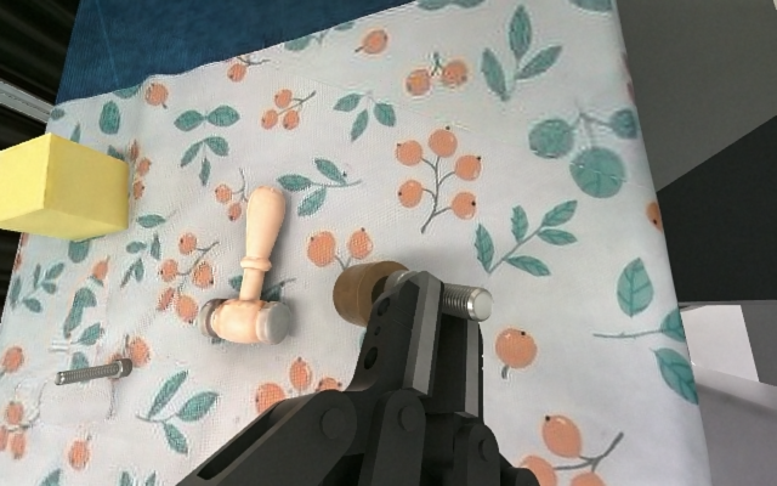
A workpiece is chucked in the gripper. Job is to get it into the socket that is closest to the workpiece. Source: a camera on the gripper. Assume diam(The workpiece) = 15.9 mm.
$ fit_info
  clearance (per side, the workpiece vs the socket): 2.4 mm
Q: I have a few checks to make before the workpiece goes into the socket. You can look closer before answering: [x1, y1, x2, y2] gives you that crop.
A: [320, 160, 580, 420]
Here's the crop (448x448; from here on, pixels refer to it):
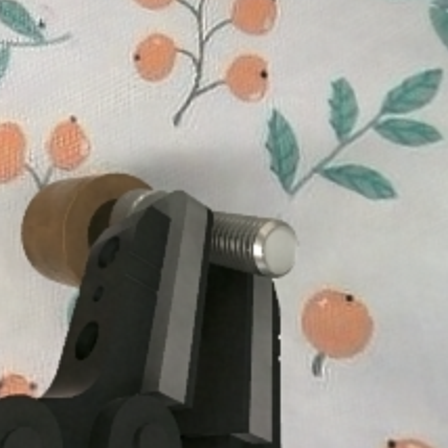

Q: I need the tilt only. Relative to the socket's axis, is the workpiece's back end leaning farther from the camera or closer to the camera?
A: Closer

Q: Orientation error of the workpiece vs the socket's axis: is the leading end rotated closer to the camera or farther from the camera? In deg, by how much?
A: Farther, 3°

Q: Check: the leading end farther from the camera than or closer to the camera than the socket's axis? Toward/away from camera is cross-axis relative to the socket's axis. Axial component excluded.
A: Closer

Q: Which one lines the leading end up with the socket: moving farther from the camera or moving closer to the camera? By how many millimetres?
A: Farther, 8.8 mm
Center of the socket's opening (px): (119, 234)
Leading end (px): (137, 221)
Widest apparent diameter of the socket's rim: 73 px
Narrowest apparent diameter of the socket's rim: 62 px
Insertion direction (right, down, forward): [-0.48, 0.11, 0.87]
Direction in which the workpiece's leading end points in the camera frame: [-0.44, 0.04, 0.90]
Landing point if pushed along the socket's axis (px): (93, 219)
